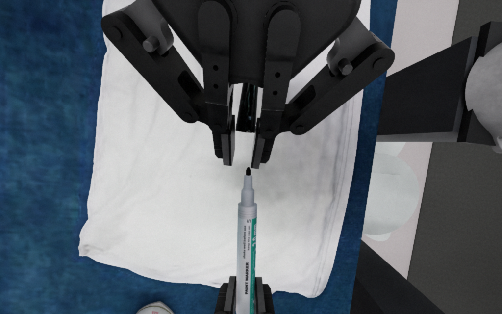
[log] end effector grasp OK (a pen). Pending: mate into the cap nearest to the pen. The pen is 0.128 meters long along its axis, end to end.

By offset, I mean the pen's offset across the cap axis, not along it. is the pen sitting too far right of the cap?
yes

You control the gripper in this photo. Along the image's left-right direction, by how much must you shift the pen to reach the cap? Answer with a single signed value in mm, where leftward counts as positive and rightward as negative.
+6 mm

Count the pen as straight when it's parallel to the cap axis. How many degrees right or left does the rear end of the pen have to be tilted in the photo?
5° left.

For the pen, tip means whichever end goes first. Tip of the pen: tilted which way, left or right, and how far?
5° to the left

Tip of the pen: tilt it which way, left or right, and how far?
5° to the right
